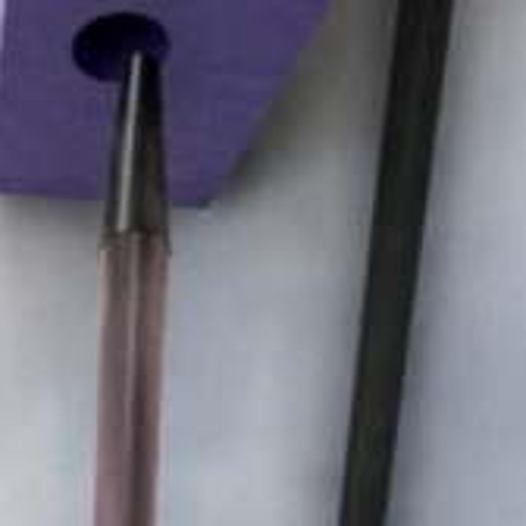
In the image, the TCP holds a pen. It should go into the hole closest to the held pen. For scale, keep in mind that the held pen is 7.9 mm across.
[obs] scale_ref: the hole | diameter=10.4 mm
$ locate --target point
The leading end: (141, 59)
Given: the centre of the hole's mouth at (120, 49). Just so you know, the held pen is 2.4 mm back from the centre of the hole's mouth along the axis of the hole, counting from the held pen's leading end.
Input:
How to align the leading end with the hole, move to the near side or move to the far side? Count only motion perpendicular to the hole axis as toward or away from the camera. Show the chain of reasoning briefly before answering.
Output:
Leading end at (141, 59), hole at (120, 49)
Gap along the axis ≈ 2.4 mm
Pushed straight in, it lands at (142, 27)
Its miss has a component of 21.4 px to the near side
Scale that way ≈ 6.97 px/mm
Offset = 21.4 / 6.97 = 3.1 mm
Answer: far side
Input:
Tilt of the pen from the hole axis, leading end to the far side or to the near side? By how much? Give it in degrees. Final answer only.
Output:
far side, 9°
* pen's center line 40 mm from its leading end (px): (125, 493)
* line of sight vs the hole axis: 63°
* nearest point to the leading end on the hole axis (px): (119, 80)
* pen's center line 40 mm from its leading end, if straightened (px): (125, 508)
